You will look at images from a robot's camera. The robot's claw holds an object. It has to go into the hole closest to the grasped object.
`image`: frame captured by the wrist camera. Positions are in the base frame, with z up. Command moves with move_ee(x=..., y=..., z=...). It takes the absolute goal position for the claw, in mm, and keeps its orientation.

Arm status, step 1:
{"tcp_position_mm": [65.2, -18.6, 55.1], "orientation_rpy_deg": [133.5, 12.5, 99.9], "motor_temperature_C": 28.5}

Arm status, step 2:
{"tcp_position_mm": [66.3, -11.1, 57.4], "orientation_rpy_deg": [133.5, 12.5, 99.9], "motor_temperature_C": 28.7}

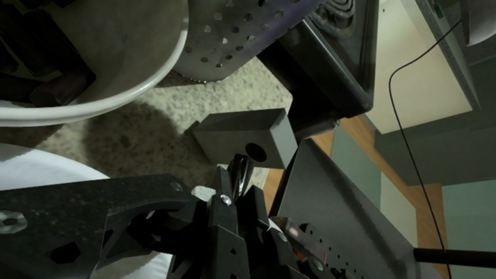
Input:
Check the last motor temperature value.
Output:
28.7 C
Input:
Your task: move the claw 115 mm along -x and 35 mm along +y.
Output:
move_ee(x=-48.7, y=23.9, z=57.4)
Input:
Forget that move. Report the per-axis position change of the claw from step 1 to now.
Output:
[1.1, 7.5, 2.3]
